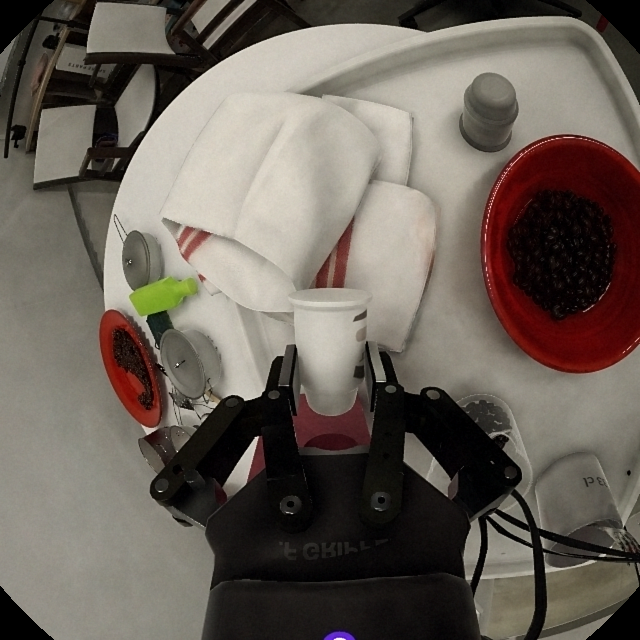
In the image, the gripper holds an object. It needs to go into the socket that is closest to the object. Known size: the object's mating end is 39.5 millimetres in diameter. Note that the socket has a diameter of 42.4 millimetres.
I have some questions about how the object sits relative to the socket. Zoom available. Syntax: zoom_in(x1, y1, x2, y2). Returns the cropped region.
zoom_in(180, 200, 530, 550)
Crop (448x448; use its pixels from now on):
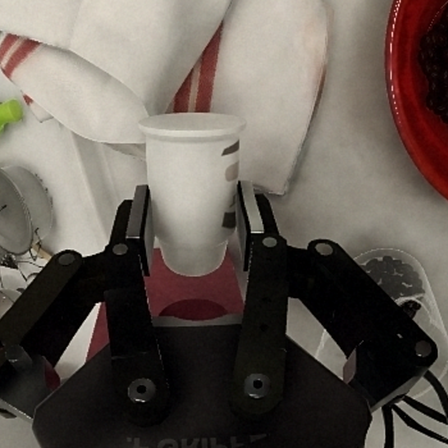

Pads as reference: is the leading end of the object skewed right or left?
left

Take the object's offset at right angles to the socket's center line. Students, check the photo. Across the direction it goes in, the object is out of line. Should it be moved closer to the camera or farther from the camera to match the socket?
Farther

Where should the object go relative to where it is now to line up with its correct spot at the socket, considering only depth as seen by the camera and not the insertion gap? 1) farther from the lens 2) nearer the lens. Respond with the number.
1
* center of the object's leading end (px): [193, 265]

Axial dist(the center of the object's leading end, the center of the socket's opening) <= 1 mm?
no
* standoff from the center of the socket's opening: 44.6 mm
